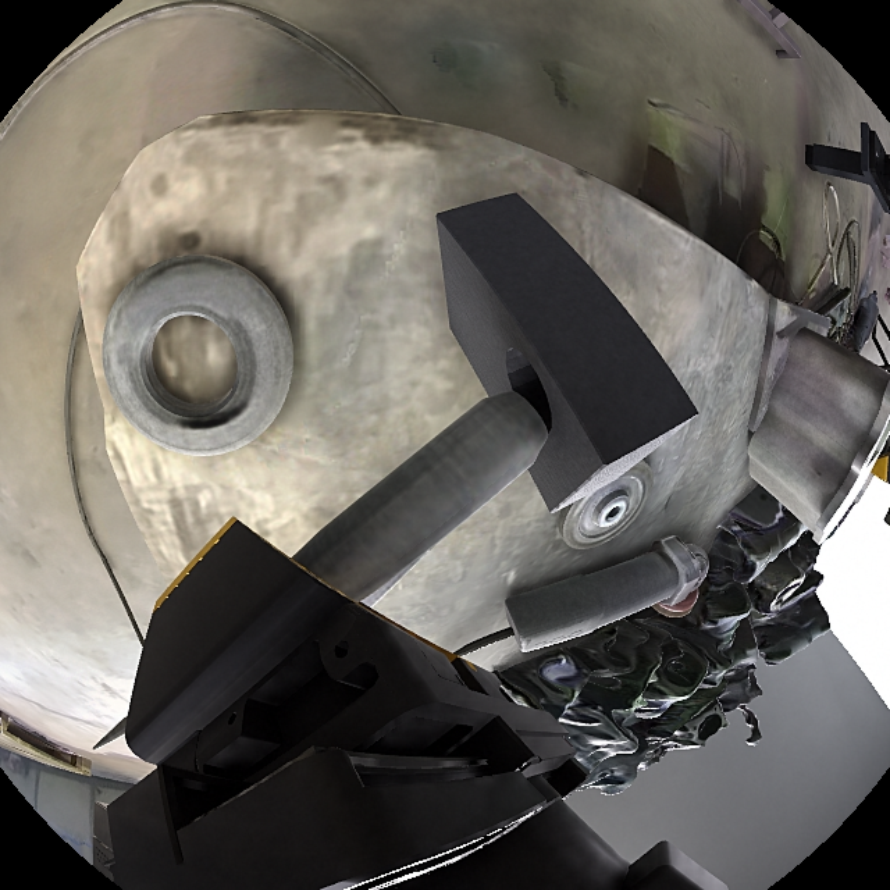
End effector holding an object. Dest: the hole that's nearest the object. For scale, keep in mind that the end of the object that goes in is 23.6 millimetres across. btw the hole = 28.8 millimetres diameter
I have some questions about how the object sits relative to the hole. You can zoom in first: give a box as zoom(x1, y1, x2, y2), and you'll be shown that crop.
zoom(240, 190, 750, 700)
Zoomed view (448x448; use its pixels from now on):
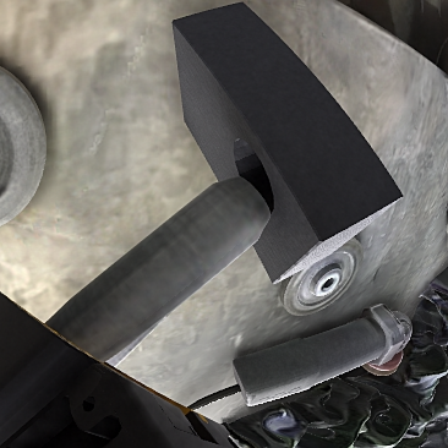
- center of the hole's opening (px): (252, 177)
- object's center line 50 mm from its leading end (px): (134, 294)
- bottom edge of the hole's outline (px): (269, 215)
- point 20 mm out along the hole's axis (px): (201, 199)
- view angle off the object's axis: 73°
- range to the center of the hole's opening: 11.9 cm
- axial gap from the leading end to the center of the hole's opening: 5 mm
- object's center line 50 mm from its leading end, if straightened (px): (113, 259)
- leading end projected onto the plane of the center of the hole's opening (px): (264, 191)
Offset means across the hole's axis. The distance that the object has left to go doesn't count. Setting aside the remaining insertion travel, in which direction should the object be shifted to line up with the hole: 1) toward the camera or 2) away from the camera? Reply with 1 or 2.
2
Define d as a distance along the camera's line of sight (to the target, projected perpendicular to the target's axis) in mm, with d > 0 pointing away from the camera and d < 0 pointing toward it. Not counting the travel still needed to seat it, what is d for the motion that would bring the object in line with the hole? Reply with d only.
6
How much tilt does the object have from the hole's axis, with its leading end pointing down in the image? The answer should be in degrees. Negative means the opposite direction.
-15
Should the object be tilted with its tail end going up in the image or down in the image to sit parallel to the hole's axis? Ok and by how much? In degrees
up, 15°
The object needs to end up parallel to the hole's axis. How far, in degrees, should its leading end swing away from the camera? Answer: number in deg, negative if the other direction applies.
-1
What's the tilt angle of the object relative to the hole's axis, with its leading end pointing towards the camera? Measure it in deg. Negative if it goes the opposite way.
-1
